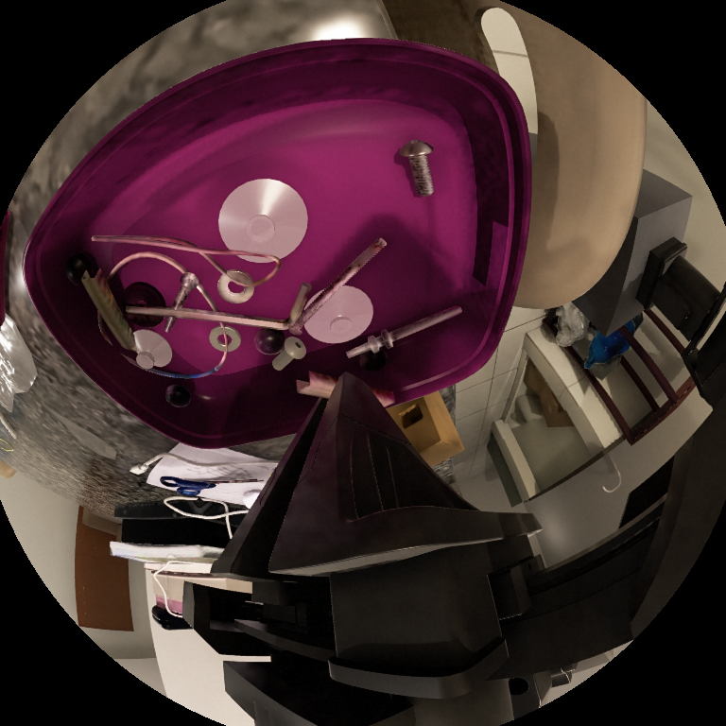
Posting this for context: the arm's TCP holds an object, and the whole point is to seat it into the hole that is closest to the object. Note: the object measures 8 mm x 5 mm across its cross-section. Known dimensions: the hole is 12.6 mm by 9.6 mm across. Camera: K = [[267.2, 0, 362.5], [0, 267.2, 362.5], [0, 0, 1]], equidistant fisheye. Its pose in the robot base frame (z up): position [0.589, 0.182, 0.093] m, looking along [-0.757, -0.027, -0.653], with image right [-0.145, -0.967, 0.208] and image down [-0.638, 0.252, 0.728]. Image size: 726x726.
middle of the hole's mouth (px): (410, 416)
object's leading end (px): (387, 400)
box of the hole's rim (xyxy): [398, 402, 423, 429]
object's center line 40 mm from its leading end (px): (317, 385)
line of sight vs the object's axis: 39°
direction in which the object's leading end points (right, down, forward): [0.68, 0.23, 0.70]
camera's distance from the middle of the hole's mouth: 13.9 cm
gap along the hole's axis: 21.8 mm
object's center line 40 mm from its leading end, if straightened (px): (320, 366)
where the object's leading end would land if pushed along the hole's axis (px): (412, 412)
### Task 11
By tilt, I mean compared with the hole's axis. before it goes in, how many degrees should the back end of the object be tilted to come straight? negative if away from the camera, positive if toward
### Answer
-4°
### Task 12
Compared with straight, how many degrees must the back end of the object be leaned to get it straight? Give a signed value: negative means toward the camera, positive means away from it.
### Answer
+4°
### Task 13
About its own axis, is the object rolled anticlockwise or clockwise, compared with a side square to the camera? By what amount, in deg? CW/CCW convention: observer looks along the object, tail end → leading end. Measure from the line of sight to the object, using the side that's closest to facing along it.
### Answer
anticlockwise, 30°
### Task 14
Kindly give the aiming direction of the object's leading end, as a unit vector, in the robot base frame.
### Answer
[-0.77, -0.62, -0.15]
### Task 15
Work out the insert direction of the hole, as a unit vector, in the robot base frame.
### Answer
[-0.84, -0.55, 0.00]
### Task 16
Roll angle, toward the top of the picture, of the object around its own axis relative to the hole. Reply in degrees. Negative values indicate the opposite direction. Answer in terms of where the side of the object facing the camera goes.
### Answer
-11
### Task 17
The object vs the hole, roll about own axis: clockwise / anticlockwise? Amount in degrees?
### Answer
clockwise, 11°
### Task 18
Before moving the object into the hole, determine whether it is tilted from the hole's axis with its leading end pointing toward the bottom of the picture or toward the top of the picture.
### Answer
up
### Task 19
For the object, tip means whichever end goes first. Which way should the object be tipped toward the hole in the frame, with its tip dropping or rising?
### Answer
dropping
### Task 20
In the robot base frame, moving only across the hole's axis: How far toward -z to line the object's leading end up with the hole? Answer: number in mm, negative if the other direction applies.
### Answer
-1.2
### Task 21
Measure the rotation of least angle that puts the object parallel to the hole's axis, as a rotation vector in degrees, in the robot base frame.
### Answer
[-5, 7, -5]
